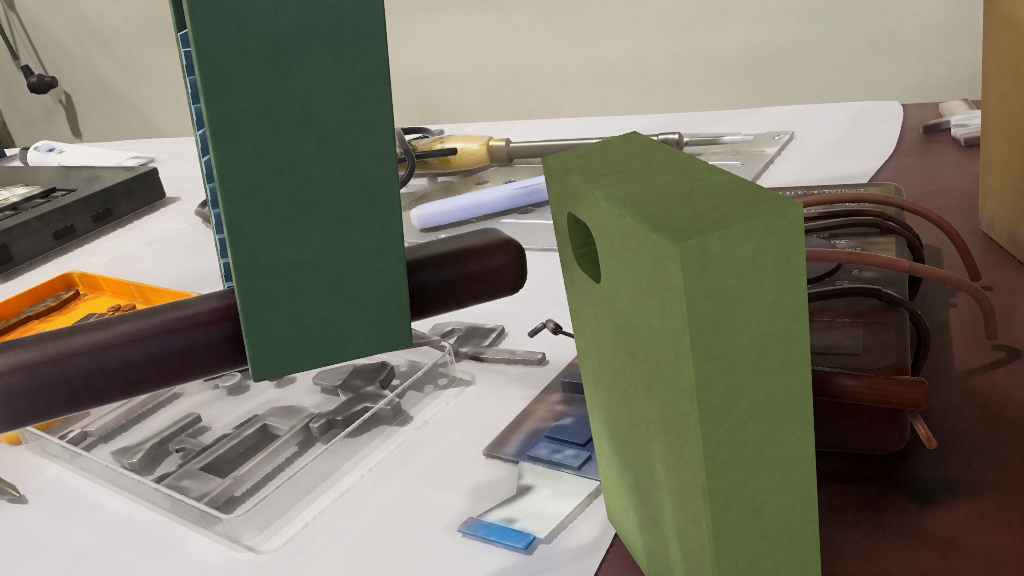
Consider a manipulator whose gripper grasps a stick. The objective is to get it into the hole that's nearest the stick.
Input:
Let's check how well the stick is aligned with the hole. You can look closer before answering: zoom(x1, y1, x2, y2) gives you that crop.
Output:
zoom(370, 80, 620, 330)
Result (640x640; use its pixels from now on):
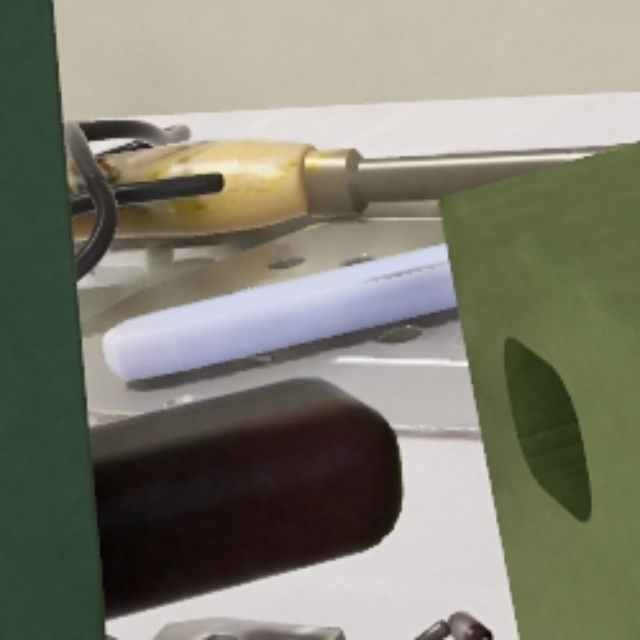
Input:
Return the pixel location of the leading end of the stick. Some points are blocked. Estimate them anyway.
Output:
[377, 451]
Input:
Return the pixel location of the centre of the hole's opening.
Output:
[546, 428]
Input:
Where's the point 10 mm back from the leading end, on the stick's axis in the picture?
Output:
[242, 485]
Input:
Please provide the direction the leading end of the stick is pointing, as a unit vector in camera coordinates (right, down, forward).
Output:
[0.90, -0.24, 0.36]
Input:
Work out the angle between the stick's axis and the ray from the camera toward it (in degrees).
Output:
68
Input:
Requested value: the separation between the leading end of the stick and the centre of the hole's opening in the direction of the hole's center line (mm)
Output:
11.7
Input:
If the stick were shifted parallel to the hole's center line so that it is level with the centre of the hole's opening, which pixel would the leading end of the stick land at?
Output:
[535, 402]
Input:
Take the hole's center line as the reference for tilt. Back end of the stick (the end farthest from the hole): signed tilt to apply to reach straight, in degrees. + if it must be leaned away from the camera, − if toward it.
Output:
9°
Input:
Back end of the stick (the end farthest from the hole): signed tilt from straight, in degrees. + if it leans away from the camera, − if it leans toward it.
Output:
-9°
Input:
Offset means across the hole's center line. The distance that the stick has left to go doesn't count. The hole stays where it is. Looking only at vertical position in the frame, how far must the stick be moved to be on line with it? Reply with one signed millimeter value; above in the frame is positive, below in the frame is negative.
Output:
-2.0 mm
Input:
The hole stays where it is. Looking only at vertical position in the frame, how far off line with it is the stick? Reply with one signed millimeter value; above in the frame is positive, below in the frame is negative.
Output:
+2.0 mm
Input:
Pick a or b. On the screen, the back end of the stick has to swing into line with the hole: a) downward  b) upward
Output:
a
